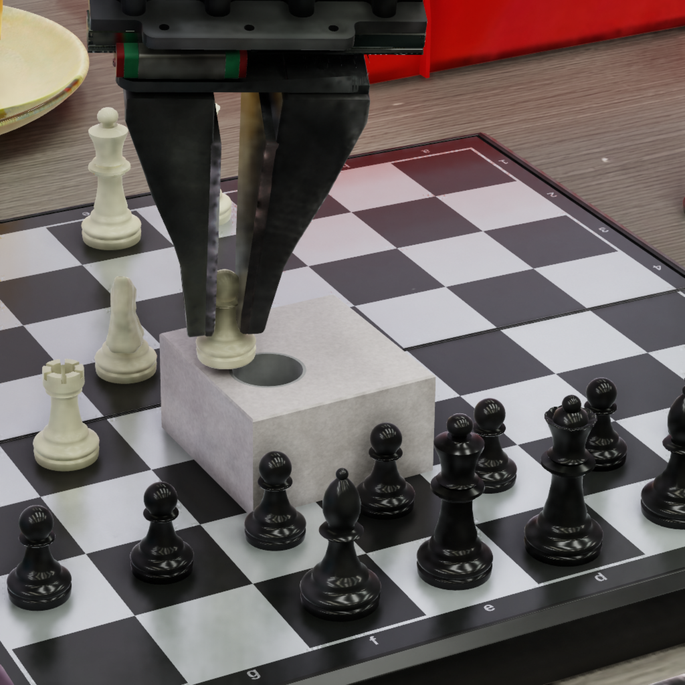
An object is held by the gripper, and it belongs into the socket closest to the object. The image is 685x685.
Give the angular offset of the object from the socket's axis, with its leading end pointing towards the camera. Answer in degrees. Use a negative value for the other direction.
-1.1
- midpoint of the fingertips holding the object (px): (221, 300)
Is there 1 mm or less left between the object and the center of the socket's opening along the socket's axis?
no
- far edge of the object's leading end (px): (226, 342)
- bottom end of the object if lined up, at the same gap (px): (267, 360)
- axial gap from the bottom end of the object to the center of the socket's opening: 3 mm
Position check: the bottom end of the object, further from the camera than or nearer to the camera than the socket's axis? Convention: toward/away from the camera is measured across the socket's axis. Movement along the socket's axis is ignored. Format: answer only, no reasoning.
further
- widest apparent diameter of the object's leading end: 59 px
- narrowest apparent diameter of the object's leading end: 28 px
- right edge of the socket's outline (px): (303, 369)
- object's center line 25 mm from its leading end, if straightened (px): (225, 270)
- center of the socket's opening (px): (267, 369)
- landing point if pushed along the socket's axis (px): (226, 365)
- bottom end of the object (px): (226, 355)
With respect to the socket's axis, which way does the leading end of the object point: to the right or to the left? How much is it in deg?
right, 0.7°
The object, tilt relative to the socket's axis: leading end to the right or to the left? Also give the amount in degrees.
right, 0.7°
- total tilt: 1.3°
